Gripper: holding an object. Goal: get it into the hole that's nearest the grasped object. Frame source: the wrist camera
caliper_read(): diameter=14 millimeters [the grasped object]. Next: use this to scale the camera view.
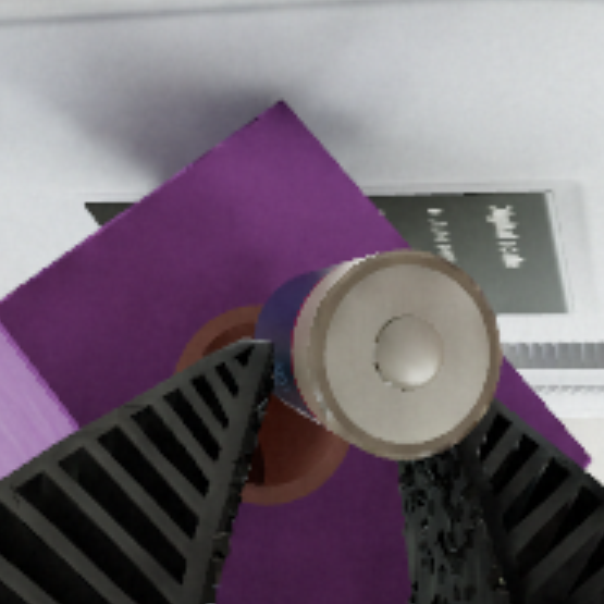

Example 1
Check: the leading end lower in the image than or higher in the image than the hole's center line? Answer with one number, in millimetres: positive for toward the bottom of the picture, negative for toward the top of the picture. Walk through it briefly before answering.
Leading end at [319, 340], hole at [265, 400]
Gap along the axis ≈ 20.0 mm
Pushed straight in, it lands at [263, 398]
Its miss has a component of 1.7 px toward the top of the picture
Scale that way ≈ 8.88 px/mm
Offset = 1.7 / 8.88 = 0.2 mm
Answer: -0.2
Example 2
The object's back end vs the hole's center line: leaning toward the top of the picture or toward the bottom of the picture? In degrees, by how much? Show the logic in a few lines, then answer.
Leading end at [319, 340]
50 mm back along its center line: [410, 352]
If it were straight, that would be at [527, 125]
The difference has a component of 224.3 px toward the bottom of the picture
At about 12.78 px/mm, that's 224.3 / 12.78 = 17.6 mm
Its back end leans asin(17.6 / 50) = 21° that way, so its leading end points toward the top of the picture
Answer: down, 21°
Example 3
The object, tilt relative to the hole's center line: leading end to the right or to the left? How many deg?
right, 9°
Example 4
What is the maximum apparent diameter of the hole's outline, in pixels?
166 px
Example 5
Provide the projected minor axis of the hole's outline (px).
152 px
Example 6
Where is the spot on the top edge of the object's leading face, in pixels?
[326, 271]
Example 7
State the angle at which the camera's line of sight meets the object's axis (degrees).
7°
